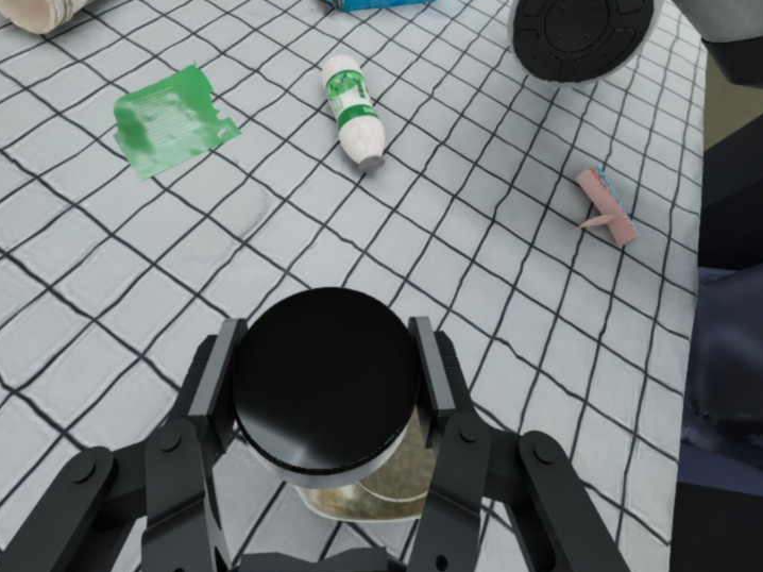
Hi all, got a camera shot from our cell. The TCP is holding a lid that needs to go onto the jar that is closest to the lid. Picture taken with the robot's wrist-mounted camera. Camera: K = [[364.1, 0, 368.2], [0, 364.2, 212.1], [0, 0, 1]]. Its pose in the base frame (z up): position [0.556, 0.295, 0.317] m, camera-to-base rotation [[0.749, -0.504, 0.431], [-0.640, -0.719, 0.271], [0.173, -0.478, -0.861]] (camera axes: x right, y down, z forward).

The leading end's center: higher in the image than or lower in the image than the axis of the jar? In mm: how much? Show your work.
Leading end at [328, 384], jar at [399, 422]
Gap along the axis ≈ 19.7 mm
Pushed straight on, it lands at [324, 387]
Its miss has a component of 34.3 px toward the top of the picture
Scale that way ≈ 2.73 px/mm
Offset = 34.3 / 2.73 = 12.6 mm
=> 12.6 mm higher
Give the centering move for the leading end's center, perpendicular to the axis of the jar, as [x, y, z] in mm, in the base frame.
[15.8, -30.0, 0.0]
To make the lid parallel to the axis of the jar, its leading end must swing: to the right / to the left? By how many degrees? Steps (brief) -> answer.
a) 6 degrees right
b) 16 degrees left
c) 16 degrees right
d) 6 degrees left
Leading end at [328, 384]
10 mm back along its center line: [327, 372]
If it were straight, that would be at [330, 382]
The difference has a component of 3.2 px to the left
At about 2.88 px/mm, that's 3.2 / 2.88 = 1.1 mm
Its tail end leans asin(1.1 / 10) = 6° that way, so its leading end points to the right
=> d
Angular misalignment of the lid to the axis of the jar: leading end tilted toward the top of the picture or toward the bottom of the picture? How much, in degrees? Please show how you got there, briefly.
Leading end at [328, 384]
10 mm back along its center line: [327, 372]
If it were straight, that would be at [330, 382]
The difference has a component of 10.2 px toward the top of the picture
At about 3.15 px/mm, that's 10.2 / 3.15 = 3.2 mm
Its tail end leans asin(3.2 / 10) = 19° that way, so its leading end points toward the bottom of the picture
=> 19 degrees down
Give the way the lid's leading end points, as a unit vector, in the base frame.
[-0.13, -0.32, -0.94]
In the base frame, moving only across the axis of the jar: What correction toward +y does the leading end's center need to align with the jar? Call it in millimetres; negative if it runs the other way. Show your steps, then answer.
Move to the right ≈ 31.5 mm, along [0.76, -0.65, 0.00]
Move toward the bottom of the picture ≈ 12.5 mm, along [-0.65, -0.76, 0.00]
y: 31.5 × -0.65 + 12.5 × -0.76 = -30.0 mm
=> -30.0
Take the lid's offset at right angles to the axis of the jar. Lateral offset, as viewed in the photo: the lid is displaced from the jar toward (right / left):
Left
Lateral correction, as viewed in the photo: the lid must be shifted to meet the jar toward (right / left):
Right
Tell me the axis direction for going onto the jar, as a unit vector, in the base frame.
[0.00, 0.00, -1.00]
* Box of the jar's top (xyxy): [336, 355, 459, 501]
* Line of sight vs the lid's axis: 23 degrees
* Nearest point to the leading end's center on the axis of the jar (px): [412, 423]
